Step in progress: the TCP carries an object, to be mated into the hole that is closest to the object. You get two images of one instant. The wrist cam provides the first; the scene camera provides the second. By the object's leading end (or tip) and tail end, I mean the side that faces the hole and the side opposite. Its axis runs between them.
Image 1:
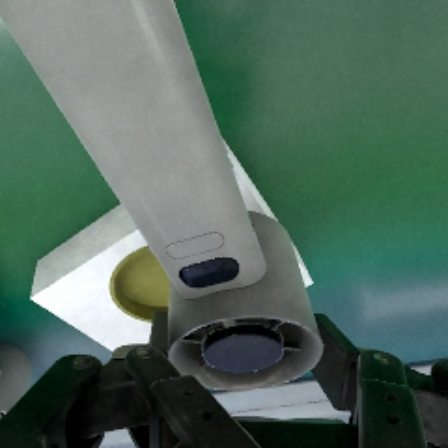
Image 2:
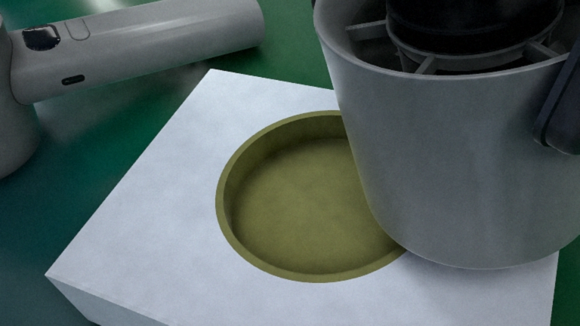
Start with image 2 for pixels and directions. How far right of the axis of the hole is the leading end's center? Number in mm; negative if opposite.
39.6
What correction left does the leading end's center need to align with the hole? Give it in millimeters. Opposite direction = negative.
39.6
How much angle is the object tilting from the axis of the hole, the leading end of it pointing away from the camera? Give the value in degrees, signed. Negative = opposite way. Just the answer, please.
-1
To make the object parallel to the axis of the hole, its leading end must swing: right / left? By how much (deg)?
left, 8°
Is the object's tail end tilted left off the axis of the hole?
yes
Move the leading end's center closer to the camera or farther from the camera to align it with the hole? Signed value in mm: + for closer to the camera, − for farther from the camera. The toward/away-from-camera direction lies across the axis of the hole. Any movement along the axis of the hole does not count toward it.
-3.3
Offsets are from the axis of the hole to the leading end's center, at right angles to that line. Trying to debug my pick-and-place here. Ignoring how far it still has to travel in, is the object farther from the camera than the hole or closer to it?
Closer
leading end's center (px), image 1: (229, 253)
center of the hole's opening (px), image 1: (168, 286)
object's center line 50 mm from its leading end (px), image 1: (242, 349)
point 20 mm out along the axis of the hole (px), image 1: (172, 316)
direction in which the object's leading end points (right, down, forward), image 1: [0.02, -0.76, 0.65]
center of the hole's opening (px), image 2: (322, 184)
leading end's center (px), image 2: (474, 176)
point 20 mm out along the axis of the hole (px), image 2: (315, 134)
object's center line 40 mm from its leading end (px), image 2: (470, 42)
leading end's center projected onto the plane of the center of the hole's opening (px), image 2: (470, 198)
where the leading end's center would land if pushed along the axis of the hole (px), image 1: (226, 241)
